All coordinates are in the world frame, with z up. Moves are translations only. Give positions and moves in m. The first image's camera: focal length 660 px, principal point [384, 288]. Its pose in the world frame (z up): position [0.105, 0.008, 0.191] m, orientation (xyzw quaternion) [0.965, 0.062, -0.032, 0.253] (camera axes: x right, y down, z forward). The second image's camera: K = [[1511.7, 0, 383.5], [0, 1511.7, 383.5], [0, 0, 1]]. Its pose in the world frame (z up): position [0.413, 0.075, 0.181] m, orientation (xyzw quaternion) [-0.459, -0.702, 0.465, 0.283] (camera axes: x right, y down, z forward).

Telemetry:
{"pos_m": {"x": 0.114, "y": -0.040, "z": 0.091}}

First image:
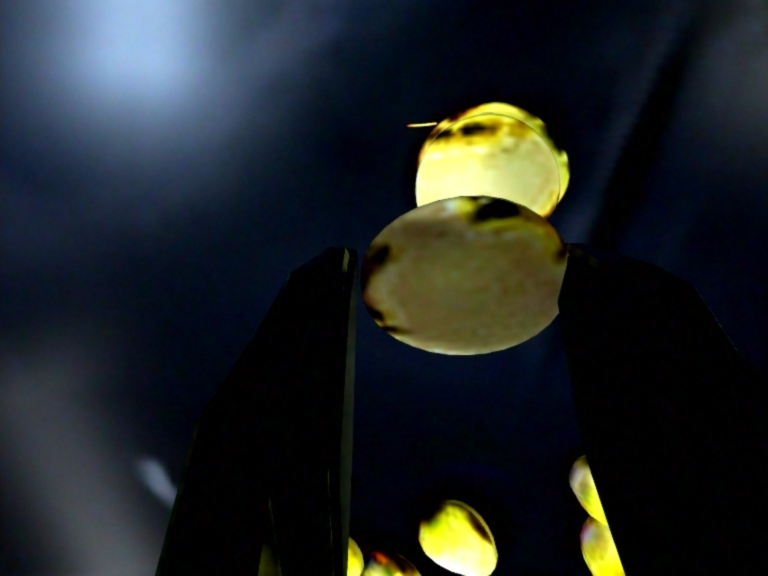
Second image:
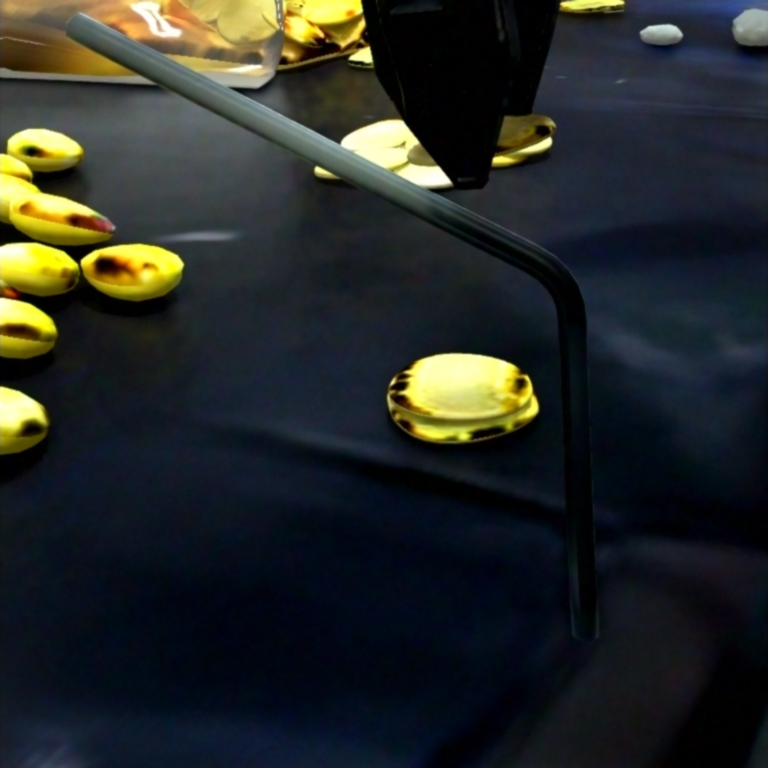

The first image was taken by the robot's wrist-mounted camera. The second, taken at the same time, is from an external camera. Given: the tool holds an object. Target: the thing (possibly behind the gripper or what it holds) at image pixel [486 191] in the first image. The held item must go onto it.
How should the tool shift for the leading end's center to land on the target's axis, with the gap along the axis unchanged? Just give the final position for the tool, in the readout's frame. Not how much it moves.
{"x": 0.120, "y": -0.044, "z": 0.091}
